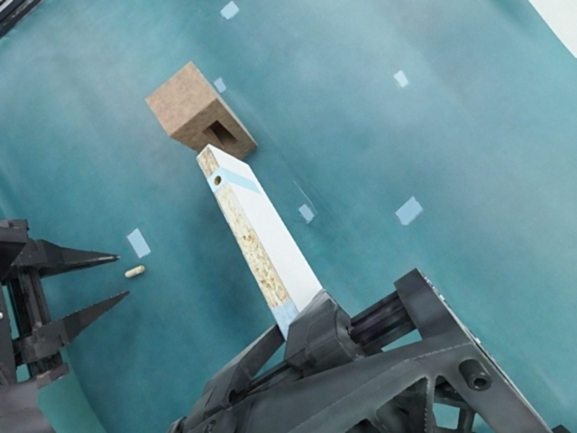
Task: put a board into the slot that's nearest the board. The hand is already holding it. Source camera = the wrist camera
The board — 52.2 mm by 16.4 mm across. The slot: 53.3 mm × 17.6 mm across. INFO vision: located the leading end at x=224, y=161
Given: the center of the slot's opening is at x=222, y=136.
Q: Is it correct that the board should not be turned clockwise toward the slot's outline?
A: No

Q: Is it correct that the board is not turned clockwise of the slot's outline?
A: Yes

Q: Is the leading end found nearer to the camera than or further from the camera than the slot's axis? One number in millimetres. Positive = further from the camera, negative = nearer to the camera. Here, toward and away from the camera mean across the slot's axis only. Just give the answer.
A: -11.0

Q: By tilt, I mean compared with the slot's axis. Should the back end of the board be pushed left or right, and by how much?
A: Right, 4°

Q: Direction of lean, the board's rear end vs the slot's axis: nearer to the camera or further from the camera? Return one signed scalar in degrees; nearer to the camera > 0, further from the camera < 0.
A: 16

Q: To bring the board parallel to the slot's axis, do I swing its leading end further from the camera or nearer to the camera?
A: nearer

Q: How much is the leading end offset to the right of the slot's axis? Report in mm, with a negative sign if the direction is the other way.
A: -11.5

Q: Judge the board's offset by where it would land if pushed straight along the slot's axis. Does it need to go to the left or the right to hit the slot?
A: right
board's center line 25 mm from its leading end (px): x=235, y=181
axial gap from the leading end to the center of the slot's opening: 28.4 mm
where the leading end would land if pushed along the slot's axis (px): x=208, y=138
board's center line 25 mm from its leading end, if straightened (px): x=239, y=183
